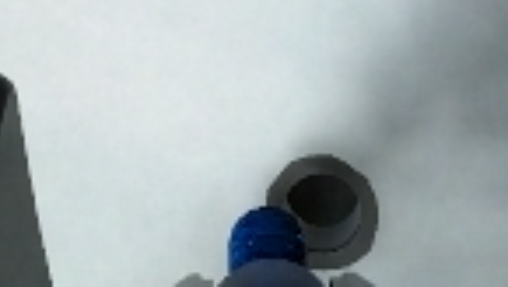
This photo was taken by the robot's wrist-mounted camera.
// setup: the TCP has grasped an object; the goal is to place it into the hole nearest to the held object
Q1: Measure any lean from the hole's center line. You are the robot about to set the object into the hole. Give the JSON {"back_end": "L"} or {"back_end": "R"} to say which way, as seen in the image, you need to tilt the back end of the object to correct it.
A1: {"back_end": "L"}
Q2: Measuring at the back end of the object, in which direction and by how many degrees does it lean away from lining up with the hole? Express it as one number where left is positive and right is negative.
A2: -4°
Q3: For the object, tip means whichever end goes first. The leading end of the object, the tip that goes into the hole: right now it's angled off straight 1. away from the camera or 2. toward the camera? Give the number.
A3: 2
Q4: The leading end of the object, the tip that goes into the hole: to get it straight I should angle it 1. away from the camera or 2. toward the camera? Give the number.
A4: 1
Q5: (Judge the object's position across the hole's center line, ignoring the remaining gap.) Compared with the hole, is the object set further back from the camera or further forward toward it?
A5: Further back
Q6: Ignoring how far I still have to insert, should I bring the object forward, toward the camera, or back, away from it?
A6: I should bring it forward.
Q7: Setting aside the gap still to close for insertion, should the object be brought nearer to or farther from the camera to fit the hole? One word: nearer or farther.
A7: nearer
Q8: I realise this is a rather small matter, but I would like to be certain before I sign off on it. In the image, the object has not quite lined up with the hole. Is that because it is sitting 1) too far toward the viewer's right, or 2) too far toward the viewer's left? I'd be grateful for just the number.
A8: 2
